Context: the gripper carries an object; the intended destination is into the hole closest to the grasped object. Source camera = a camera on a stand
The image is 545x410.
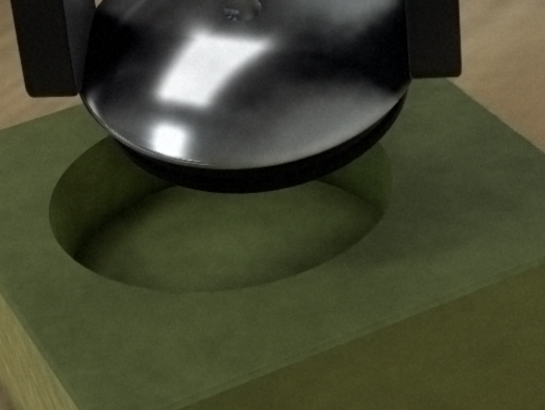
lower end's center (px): (254, 84)
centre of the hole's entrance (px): (221, 188)
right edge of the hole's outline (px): (392, 167)
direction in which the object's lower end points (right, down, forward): [0.08, 0.61, 0.79]

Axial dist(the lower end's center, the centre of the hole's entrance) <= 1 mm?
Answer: no
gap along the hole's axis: 20 mm
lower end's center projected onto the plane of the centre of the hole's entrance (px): (268, 200)

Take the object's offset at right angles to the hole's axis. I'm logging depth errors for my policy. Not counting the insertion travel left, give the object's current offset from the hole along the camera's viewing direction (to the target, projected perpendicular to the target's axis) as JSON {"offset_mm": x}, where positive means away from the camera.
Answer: {"offset_mm": -5}

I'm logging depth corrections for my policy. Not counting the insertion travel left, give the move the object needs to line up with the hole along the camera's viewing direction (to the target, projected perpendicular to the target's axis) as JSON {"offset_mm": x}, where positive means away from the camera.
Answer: {"offset_mm": 5}

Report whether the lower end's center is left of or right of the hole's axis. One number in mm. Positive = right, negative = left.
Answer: 7

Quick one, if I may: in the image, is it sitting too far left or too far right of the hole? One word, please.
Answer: right

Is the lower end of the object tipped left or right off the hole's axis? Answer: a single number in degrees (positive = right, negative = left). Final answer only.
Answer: 1.7

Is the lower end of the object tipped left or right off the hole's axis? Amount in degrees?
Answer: 1.7° right

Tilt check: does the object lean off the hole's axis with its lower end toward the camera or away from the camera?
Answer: away

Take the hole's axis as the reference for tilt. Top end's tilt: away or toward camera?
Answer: toward
